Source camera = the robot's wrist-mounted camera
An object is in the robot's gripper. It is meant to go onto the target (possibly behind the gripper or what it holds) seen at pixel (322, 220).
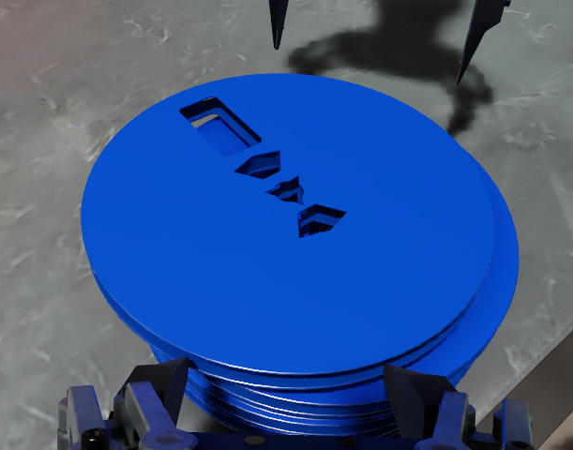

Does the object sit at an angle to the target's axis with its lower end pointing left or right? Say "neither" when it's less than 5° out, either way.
neither
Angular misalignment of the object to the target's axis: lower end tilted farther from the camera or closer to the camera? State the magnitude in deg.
4° closer
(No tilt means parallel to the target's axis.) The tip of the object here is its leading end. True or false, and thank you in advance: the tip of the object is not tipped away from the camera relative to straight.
True
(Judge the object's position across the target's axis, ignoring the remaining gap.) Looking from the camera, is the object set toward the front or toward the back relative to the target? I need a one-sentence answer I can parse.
It is set toward the front.
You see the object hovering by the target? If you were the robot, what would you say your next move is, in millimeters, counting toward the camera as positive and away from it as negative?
-2 mm
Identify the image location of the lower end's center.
(287, 209)
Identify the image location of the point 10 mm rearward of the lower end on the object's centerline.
(288, 193)
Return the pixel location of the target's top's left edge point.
(132, 206)
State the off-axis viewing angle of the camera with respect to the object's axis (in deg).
43
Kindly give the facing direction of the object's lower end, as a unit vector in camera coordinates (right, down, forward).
[-0.03, 0.67, 0.74]
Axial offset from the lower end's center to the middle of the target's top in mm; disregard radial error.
9 mm
